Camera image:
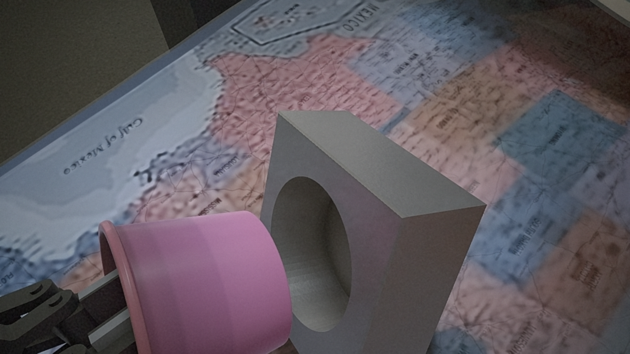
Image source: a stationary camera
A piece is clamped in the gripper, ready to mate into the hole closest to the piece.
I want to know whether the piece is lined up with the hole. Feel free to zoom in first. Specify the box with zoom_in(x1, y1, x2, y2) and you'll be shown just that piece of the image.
zoom_in(90, 14, 430, 354)
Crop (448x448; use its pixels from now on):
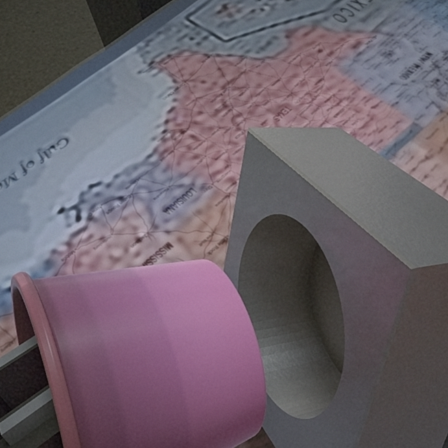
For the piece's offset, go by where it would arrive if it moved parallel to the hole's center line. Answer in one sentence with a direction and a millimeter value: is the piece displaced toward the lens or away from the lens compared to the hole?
It is displaced 2.5 mm away from the lens.
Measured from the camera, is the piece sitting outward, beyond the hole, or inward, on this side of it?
Outward
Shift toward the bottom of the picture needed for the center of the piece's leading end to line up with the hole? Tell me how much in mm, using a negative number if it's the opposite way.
-6.2
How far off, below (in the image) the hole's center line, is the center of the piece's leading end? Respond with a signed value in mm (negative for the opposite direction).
6.2
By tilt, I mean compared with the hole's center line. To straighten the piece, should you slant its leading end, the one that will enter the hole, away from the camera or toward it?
away
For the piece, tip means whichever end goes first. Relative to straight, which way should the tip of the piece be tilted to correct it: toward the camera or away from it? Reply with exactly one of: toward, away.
away
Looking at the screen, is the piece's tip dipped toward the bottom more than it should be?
No
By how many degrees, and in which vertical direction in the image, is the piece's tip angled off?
6.2° up
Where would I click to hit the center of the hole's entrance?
(284, 315)
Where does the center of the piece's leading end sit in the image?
(223, 347)
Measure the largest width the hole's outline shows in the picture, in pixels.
206 px
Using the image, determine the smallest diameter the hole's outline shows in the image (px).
102 px
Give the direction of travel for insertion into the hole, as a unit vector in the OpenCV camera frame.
[0.85, -0.07, 0.53]
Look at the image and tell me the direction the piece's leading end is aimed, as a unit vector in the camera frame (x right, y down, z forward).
[0.85, -0.19, 0.49]
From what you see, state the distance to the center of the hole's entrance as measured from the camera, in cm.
20.6 cm
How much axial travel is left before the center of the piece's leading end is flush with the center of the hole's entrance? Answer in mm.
21.8 mm
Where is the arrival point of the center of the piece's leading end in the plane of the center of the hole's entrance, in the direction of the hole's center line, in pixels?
(283, 334)
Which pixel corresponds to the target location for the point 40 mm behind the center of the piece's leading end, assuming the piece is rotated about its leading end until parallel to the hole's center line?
(90, 373)
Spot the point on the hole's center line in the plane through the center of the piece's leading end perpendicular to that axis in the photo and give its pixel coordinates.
(222, 326)
